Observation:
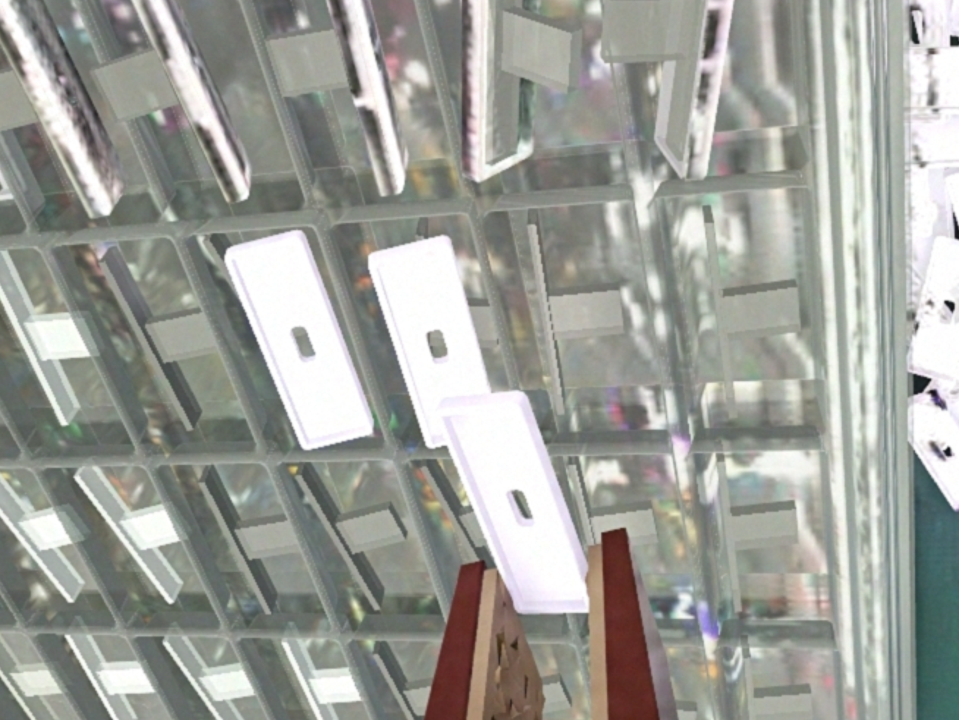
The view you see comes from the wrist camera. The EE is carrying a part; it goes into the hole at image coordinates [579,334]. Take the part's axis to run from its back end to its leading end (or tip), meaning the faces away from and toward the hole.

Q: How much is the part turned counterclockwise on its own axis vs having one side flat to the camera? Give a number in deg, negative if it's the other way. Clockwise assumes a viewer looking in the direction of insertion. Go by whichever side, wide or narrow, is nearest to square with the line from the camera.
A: 34
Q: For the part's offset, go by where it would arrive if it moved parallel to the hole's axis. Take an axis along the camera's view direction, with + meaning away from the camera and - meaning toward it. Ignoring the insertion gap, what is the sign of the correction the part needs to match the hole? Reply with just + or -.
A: -
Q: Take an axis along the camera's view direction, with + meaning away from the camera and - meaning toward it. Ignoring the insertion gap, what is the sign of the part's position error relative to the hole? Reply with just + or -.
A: +
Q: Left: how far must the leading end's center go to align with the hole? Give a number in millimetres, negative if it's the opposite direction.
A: -1.1
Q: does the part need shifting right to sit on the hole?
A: yes
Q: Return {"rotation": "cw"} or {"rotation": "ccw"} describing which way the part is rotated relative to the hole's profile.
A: {"rotation": "ccw"}
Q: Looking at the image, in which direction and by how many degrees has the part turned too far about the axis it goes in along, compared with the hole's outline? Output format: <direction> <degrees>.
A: counterclockwise 6
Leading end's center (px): (523, 500)
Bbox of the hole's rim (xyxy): [478, 201, 670, 446]
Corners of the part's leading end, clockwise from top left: (439, 395), (525, 387), (601, 597), (522, 598)
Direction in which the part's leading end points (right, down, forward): [0.25, -0.55, 0.80]
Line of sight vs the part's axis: 45°
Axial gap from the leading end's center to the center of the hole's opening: 23.2 mm
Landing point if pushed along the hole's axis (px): (554, 395)
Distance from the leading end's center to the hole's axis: 12.2 mm
